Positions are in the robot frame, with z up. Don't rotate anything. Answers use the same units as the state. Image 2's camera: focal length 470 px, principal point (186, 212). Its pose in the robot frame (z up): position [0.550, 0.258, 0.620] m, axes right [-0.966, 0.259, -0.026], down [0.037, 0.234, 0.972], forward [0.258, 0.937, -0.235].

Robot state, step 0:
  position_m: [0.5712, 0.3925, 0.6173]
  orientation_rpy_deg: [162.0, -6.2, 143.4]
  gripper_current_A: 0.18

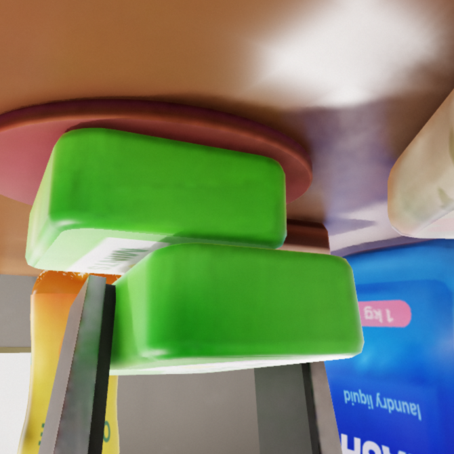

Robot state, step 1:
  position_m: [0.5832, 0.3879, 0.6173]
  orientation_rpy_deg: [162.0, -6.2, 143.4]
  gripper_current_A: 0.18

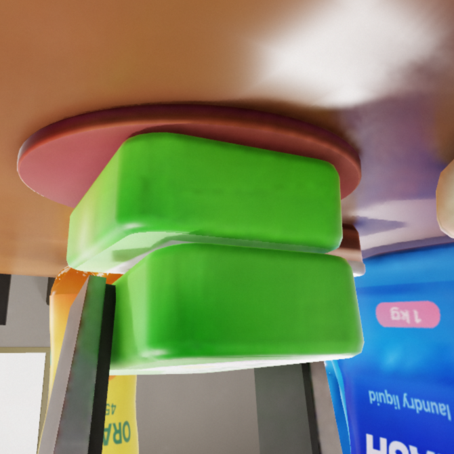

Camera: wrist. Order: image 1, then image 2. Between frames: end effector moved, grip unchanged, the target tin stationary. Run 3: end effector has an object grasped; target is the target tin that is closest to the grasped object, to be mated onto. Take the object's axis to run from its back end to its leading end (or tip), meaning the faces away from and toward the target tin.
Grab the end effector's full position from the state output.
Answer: [0.5832, 0.3879, 0.6173]

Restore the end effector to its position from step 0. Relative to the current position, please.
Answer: [-0.0120, 0.0046, 0.0000]

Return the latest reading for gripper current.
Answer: 0.18 A
